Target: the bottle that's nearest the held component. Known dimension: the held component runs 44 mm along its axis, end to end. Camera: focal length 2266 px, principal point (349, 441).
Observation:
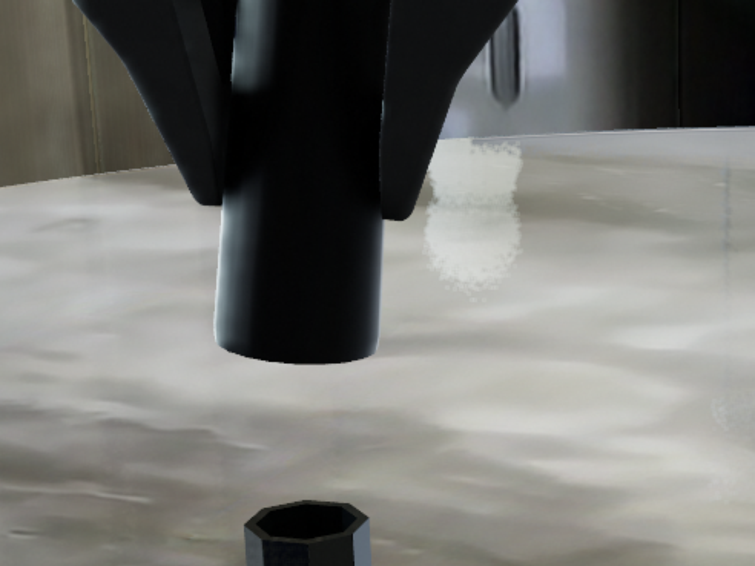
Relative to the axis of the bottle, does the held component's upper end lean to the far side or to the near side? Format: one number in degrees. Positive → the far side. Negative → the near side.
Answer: 0.6
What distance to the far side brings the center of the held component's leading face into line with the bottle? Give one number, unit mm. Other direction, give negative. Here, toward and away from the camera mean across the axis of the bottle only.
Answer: 0
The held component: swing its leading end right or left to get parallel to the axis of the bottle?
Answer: Right
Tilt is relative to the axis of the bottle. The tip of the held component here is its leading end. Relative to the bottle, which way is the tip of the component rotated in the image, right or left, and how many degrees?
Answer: Left, 6.5 degrees
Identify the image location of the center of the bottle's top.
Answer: (306, 520)
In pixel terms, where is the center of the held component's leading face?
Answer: (296, 342)
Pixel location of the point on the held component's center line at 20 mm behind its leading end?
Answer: (305, 184)
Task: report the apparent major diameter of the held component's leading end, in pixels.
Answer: 163
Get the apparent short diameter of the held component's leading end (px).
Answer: 42
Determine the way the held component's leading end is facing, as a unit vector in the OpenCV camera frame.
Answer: [-0.06, 0.95, 0.30]
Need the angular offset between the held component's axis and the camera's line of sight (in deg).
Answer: 75.2
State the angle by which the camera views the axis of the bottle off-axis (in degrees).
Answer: 69.9
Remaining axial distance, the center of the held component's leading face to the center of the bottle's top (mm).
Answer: 24 mm
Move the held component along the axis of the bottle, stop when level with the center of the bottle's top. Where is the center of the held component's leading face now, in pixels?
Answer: (307, 520)
